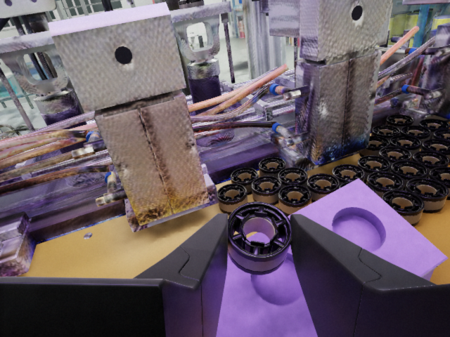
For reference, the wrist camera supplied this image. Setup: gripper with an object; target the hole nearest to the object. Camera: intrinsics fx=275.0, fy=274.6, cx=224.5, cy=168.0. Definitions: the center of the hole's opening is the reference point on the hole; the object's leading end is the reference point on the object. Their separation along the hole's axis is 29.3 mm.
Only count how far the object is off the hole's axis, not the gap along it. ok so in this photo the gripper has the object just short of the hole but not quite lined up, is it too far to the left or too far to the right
too far to the left
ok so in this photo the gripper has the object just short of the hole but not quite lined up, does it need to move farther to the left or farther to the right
farther to the right
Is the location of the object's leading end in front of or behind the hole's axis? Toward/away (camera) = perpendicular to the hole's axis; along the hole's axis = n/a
behind
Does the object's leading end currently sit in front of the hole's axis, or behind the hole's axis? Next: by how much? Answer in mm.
behind, 2 mm
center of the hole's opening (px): (277, 275)
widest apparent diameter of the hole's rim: 58 px
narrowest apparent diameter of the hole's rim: 53 px
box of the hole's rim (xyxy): [250, 249, 306, 305]
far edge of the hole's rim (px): (278, 249)
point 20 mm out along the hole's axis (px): (279, 260)
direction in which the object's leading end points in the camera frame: [0.01, 0.71, 0.71]
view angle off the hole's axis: 19 deg
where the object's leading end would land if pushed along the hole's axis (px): (257, 270)
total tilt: 7 deg
